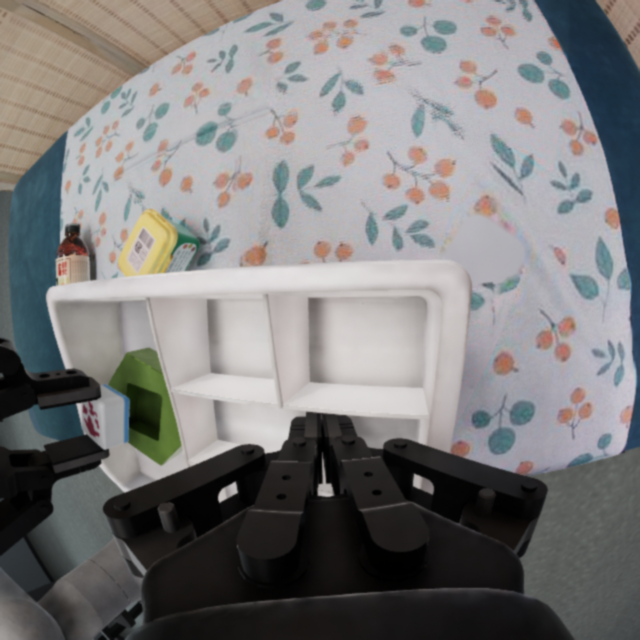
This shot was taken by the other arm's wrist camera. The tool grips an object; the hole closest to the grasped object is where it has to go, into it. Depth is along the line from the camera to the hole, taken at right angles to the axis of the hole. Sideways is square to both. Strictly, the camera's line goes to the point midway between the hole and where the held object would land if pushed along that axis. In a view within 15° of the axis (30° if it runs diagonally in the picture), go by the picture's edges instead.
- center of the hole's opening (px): [141, 411]
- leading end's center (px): [117, 412]
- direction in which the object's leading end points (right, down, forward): [0.43, -0.04, 0.90]
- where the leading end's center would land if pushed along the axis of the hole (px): [131, 406]
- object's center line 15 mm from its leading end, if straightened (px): [98, 419]
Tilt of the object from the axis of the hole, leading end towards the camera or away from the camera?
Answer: towards
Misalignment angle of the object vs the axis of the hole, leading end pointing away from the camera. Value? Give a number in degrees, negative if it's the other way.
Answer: -7
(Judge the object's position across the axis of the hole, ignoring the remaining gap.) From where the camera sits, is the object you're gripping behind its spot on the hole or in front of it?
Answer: Behind
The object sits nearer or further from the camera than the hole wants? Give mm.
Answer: Further, 8.5 mm.
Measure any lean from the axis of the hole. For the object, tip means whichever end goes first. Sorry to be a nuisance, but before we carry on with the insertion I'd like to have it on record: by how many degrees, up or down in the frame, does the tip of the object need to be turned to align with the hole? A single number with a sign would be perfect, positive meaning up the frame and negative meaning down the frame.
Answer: +6°
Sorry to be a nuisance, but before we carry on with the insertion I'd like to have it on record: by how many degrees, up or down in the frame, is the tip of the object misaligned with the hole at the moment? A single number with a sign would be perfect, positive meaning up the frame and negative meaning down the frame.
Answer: -6°
